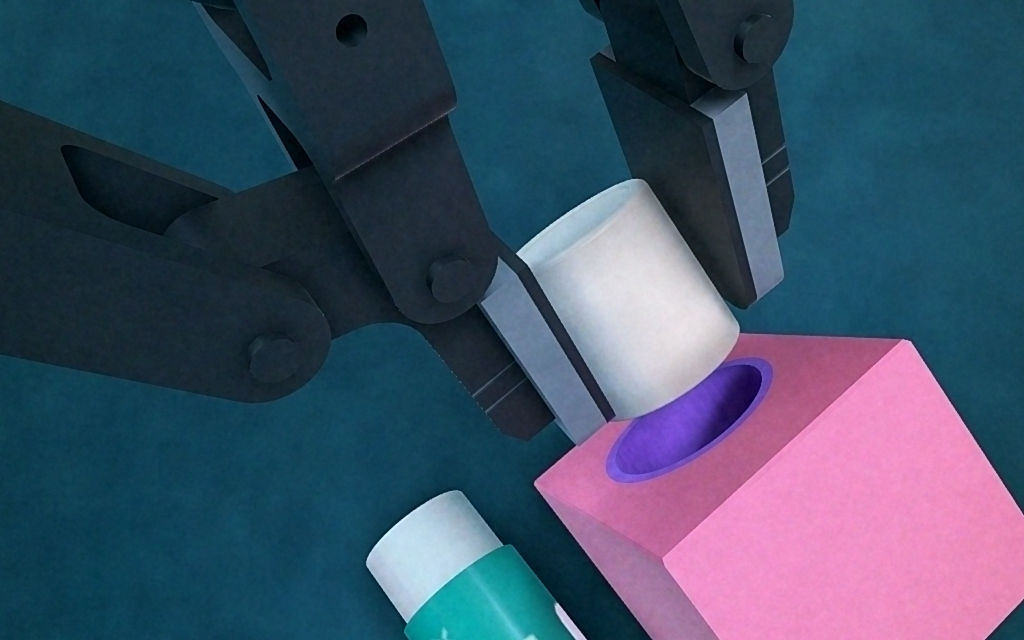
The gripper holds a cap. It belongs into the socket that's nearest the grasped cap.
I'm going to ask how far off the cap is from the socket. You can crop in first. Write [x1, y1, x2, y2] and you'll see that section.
[520, 180, 880, 540]
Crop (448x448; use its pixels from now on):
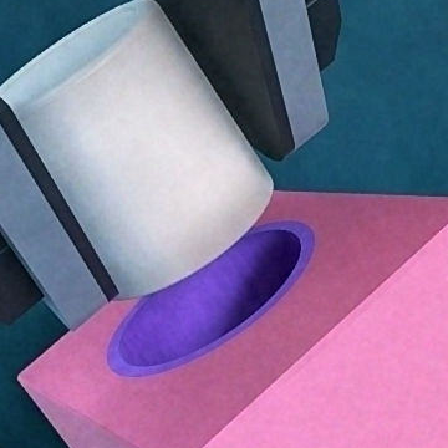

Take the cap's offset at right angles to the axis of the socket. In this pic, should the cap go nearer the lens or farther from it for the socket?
Nearer

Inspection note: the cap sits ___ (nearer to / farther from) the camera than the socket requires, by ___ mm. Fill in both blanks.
Farther from, 0.8 mm

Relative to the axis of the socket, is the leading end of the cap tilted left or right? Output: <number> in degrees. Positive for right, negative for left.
-1.1

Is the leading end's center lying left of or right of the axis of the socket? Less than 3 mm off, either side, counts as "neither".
neither

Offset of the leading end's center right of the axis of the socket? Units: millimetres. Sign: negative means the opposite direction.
+1.8

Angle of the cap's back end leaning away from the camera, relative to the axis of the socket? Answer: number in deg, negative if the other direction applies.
-2.9

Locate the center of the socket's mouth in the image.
(207, 295)

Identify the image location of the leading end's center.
(181, 234)

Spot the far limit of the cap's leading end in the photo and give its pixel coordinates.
(160, 206)

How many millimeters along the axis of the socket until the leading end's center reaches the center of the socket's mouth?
8.0 mm

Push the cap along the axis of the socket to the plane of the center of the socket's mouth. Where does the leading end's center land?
(217, 285)

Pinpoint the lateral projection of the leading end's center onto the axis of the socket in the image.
(170, 244)

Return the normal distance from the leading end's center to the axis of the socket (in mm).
2.0 mm
